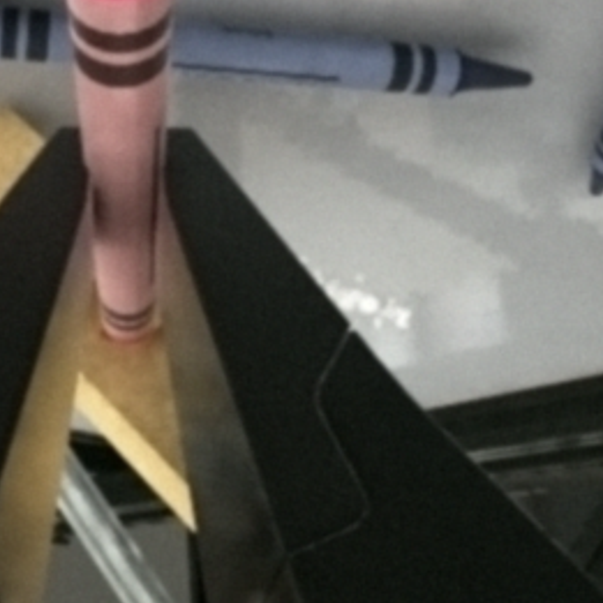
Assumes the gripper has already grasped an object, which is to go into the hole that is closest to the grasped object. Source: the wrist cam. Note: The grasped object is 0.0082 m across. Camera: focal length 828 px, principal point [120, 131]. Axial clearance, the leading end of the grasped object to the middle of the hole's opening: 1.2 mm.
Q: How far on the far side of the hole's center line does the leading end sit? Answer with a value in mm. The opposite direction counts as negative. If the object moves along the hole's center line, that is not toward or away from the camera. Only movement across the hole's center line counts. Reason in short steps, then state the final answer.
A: Leading end at [128, 319], hole at [125, 303]
Gap along the axis ≈ 1.2 mm
Pushed straight in, it lands at [128, 322]
Its miss has a component of 18.9 px closer to the camera
Scale that way ≈ 6.22 px/mm
Offset = 18.9 / 6.22 = 3.0 mm
So: -3.0
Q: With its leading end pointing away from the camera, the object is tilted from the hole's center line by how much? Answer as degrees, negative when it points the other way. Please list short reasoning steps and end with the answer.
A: If it were straight, the object would be seen about 19° from end-on
It's seen about 19° from end-on
Its rear end leans 19 - 19 = 0°
So: 0
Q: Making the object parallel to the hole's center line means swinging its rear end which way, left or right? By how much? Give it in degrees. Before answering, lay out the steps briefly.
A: Leading end at [128, 319]
50 mm back along its center line: [124, 154]
If it were straight, that would be at [118, 159]
The difference has a component of 6.4 px right
At about 9.79 px/mm, that's 6.4 / 9.79 = 0.7 mm
Its rear end leans asin(0.7 / 50) = 1° that way, so its leading end points left
So: 1° left
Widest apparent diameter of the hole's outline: 80 px
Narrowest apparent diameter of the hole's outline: 77 px
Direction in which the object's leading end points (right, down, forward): [0.02, 0.53, 0.85]
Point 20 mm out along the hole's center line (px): [122, 253]
